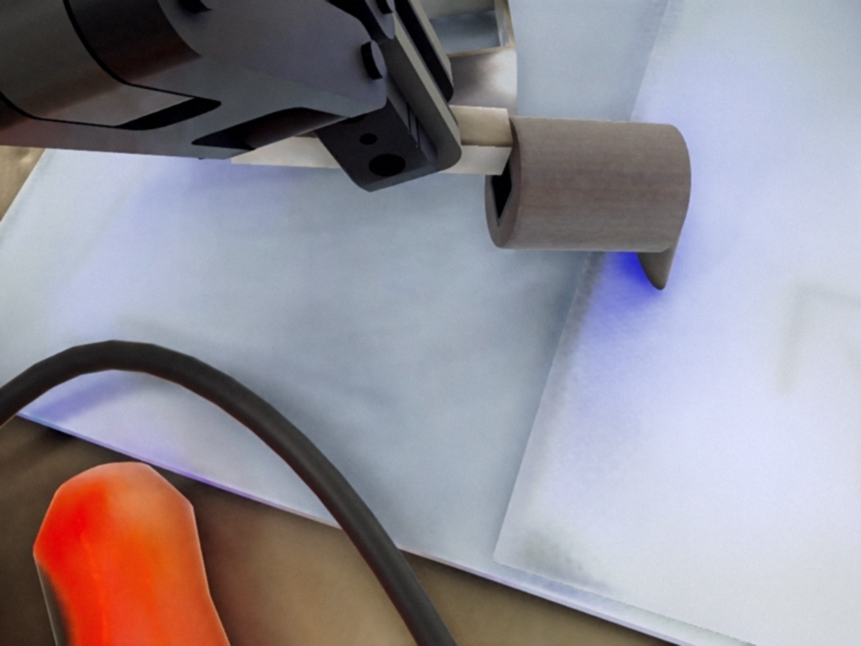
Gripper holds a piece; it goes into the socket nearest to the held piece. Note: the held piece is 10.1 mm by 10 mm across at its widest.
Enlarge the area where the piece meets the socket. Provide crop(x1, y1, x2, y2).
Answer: crop(350, 0, 620, 270)
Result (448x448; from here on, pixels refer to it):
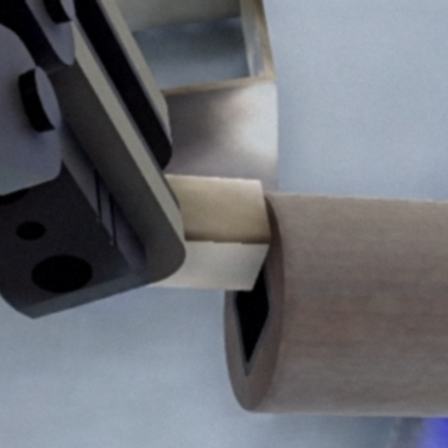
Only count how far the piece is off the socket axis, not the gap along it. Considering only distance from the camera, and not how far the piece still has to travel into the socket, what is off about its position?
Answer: It is too close to the camera
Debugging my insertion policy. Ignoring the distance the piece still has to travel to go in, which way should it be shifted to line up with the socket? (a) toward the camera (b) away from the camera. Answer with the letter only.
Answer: b
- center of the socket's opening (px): x=251, y=303
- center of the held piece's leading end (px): x=255, y=236
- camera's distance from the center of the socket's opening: 19.0 cm
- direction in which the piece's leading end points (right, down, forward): [0.98, 0.01, 0.22]
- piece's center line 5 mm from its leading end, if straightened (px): x=215, y=234
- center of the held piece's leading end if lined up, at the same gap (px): x=248, y=303
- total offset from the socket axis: 8 mm
